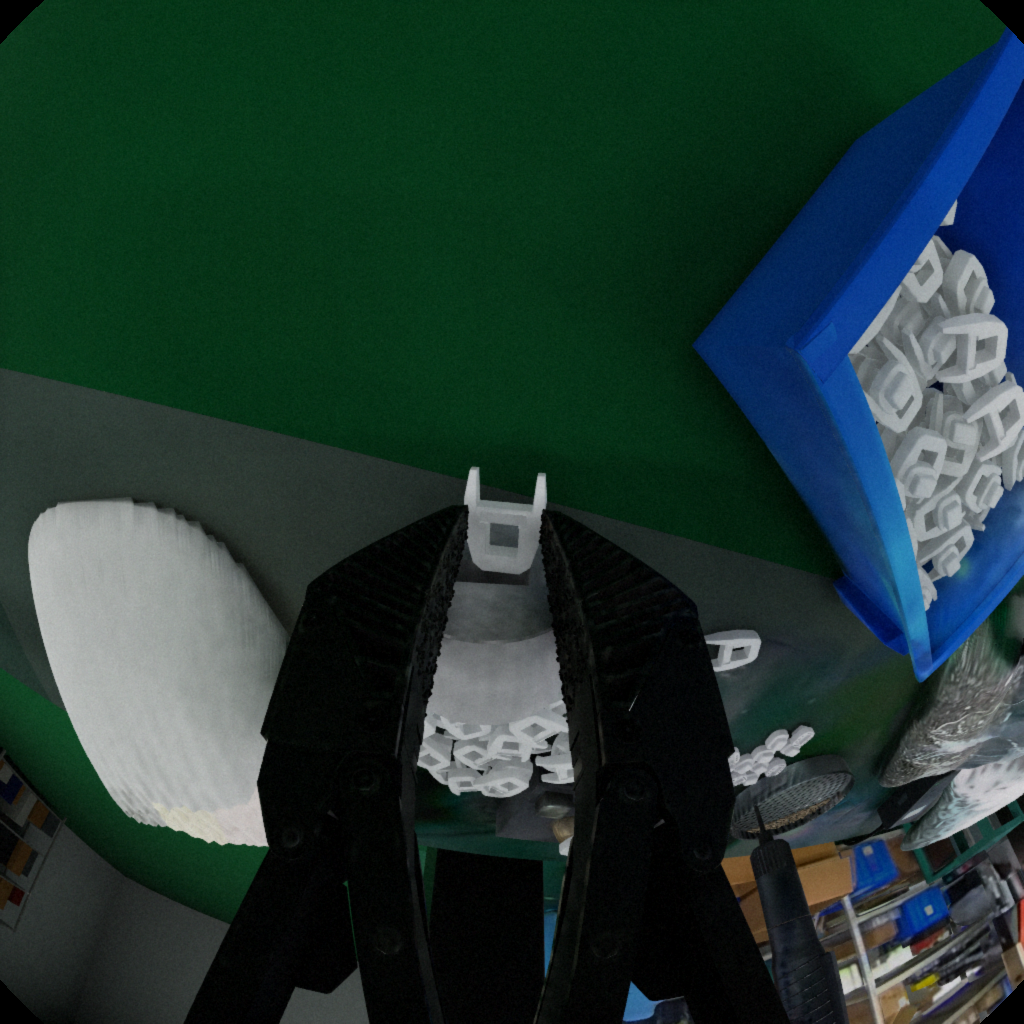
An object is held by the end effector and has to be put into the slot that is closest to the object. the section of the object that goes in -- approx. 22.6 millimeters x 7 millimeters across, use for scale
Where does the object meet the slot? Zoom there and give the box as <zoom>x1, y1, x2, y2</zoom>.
<zoom>360, 410, 590, 640</zoom>
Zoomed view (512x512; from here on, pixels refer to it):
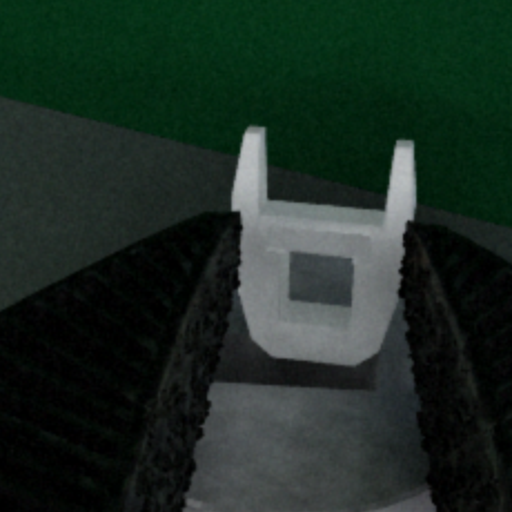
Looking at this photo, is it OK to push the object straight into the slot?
No. Swing the object's rear end 7° closer to the camera, pivoting on its leading end. Roll it 7° counterclockwise, as seen from its rear end. Move the object 4.5 mm left. Then slide it straight in.
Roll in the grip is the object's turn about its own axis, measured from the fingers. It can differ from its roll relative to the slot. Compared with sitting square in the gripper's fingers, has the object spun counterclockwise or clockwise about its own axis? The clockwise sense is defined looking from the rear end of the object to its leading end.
Clockwise
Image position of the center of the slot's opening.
(282, 361)
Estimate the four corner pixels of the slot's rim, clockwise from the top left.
(189, 331), (378, 343), (380, 391), (179, 379)
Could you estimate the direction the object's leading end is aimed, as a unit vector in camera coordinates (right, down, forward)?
[-0.06, 0.93, 0.37]
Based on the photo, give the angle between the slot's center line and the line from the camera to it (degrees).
54
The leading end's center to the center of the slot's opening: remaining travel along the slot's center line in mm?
2.0 mm
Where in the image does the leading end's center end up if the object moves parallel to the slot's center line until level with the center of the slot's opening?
(315, 363)
